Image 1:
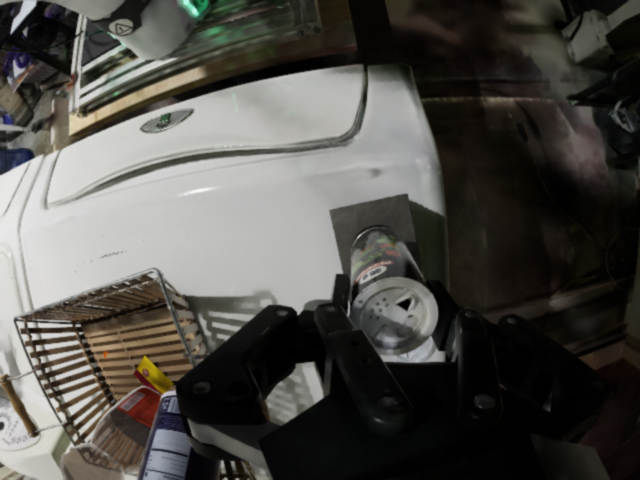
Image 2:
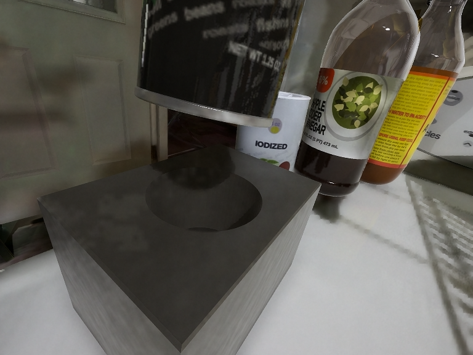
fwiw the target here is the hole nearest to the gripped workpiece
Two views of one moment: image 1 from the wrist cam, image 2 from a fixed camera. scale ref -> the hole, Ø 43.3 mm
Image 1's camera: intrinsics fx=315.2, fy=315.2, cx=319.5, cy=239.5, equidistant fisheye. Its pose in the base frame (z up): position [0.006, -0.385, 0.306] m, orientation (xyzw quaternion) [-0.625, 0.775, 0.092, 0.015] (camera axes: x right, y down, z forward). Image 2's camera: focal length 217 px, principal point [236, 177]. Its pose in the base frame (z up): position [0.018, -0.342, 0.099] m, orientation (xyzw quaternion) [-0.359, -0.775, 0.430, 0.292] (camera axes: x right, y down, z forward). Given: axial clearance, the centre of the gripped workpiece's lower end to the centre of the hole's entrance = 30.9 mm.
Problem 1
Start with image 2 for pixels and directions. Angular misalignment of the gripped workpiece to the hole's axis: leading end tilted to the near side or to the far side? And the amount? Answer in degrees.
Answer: near side, 6.8°
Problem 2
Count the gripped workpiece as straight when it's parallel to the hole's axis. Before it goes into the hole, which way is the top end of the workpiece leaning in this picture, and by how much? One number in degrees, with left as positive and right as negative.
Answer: -5.6°
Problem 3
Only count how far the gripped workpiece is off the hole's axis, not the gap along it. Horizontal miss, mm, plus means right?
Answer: -2.3 mm
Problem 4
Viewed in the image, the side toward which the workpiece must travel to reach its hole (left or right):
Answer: Right
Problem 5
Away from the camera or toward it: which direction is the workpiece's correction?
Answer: Away from the camera.
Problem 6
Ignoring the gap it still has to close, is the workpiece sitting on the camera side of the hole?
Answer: Yes
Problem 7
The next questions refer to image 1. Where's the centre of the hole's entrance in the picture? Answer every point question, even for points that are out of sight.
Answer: [377, 251]
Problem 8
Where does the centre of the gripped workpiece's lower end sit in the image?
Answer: [379, 254]
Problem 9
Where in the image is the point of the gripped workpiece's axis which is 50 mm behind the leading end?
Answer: [385, 282]
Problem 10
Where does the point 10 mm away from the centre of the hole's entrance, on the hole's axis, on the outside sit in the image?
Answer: [378, 253]
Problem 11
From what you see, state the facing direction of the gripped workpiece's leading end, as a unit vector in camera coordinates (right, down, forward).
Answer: [0.10, -0.27, 0.96]
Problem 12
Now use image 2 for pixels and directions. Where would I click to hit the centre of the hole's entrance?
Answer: [206, 192]
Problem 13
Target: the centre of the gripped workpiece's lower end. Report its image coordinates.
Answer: [206, 110]
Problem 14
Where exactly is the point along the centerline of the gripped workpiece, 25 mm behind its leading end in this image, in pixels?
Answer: [223, 15]
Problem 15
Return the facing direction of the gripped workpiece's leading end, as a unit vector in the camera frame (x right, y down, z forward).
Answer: [-0.23, 0.91, 0.34]
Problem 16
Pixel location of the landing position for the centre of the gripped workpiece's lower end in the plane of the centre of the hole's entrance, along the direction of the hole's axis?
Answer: [200, 195]
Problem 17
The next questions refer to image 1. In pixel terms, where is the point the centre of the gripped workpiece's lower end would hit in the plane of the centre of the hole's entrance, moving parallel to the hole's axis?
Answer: [377, 247]
